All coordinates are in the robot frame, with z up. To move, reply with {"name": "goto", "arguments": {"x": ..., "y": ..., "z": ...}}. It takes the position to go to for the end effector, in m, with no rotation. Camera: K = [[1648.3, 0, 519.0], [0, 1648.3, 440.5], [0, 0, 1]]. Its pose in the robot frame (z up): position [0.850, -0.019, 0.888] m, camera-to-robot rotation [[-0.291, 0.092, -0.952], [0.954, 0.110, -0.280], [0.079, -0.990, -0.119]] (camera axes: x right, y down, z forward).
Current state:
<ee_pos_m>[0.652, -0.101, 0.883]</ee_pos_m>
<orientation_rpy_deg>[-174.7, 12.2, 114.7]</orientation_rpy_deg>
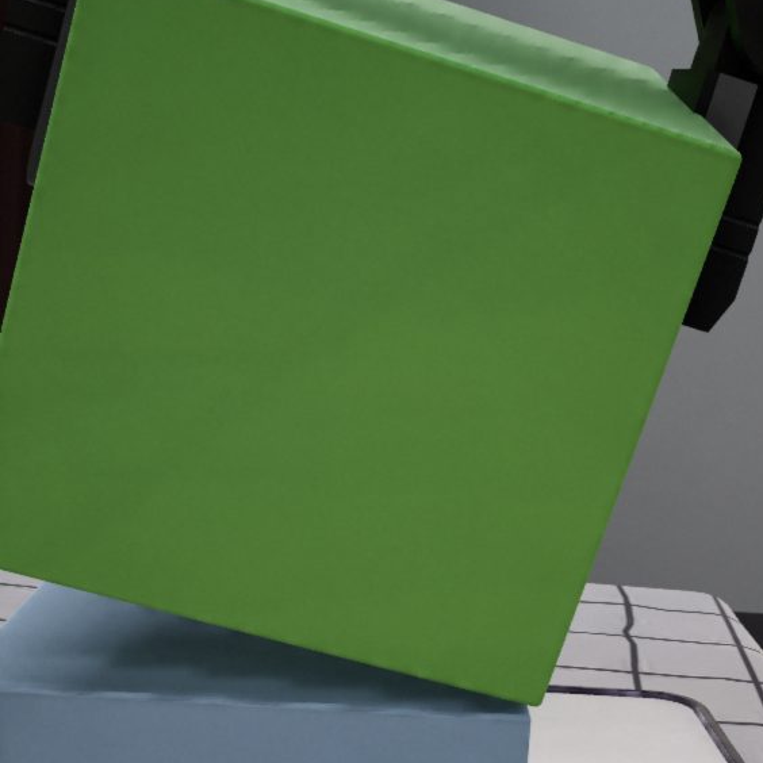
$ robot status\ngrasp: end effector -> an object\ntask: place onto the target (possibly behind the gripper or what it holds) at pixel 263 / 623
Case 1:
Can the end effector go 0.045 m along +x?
{"name": "goto", "arguments": {"x": 0.697, "y": -0.101, "z": 0.883}}
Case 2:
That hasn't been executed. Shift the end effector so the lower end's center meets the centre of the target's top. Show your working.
Now at [0.652, -0.101, 0.883]
Move by [-0.003, -0.002, -0.015]
x: 0.652 - 0.003 = 0.649
y: -0.101 - 0.002 = -0.103
z: 0.883 - 0.015 = 0.868
Final answer: {"name": "goto", "arguments": {"x": 0.649, "y": -0.103, "z": 0.868}}
